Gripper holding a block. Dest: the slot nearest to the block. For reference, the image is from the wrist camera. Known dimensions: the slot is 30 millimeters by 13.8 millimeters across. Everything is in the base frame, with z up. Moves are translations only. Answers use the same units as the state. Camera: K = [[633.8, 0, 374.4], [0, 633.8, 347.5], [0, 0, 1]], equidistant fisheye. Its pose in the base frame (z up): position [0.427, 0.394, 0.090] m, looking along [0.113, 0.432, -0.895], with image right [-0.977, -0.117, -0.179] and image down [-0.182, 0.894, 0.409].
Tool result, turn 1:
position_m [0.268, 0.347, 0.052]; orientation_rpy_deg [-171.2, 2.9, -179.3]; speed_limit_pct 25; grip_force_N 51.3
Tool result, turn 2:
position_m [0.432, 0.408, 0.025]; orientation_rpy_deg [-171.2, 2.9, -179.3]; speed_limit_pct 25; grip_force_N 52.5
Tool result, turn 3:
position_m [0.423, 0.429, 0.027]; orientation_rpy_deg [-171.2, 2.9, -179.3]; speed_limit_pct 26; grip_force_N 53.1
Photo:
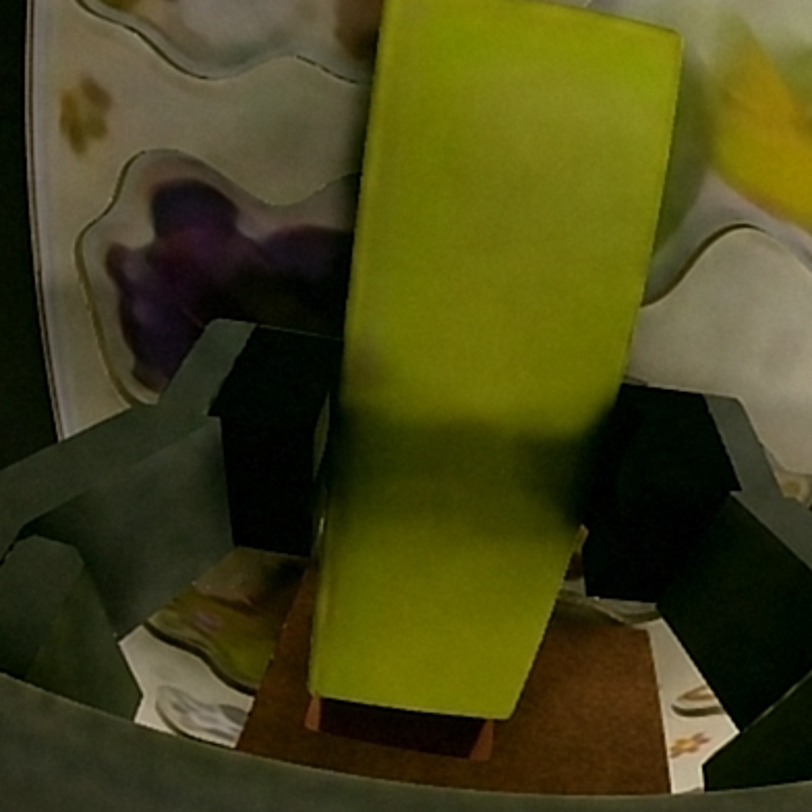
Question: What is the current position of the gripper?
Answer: [0.423, 0.429, 0.027]

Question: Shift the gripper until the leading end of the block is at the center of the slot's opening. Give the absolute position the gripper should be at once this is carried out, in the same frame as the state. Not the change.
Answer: [0.423, 0.441, 0.025]

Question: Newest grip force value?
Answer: 53.1 N

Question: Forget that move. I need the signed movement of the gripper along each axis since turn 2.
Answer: [-0.009, 0.021, 0.002]
